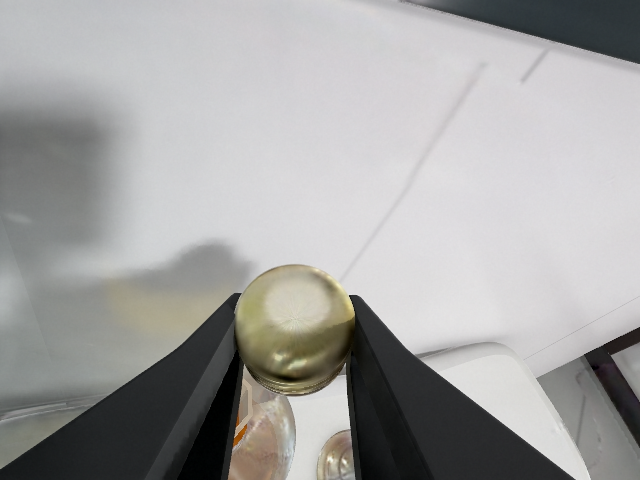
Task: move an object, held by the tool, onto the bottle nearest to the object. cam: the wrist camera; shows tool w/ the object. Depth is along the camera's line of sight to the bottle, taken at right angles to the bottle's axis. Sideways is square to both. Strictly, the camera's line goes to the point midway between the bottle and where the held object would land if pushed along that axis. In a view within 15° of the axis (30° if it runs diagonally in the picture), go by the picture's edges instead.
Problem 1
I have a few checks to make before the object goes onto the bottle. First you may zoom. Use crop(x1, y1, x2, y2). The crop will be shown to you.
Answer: crop(110, 220, 370, 480)
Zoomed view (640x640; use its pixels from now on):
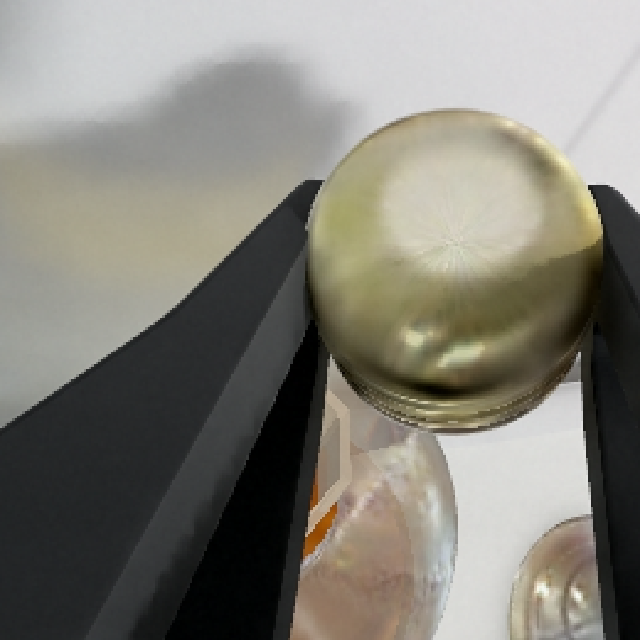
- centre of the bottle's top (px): [263, 448]
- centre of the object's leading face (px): [456, 294]
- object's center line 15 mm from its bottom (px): [459, 257]
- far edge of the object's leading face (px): [516, 181]
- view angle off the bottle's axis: 18.1°
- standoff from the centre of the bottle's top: 35 mm
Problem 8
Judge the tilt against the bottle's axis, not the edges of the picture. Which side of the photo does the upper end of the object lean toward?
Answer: The left.
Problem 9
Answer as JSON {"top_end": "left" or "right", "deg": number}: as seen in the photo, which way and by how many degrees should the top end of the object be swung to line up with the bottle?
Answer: {"top_end": "right", "deg": 8.4}
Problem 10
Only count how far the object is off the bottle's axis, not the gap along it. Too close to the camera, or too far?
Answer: Too far.
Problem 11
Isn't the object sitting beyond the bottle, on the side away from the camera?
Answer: Yes
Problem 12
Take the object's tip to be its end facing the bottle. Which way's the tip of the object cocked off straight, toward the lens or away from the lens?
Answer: Away
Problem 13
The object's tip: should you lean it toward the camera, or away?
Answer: toward
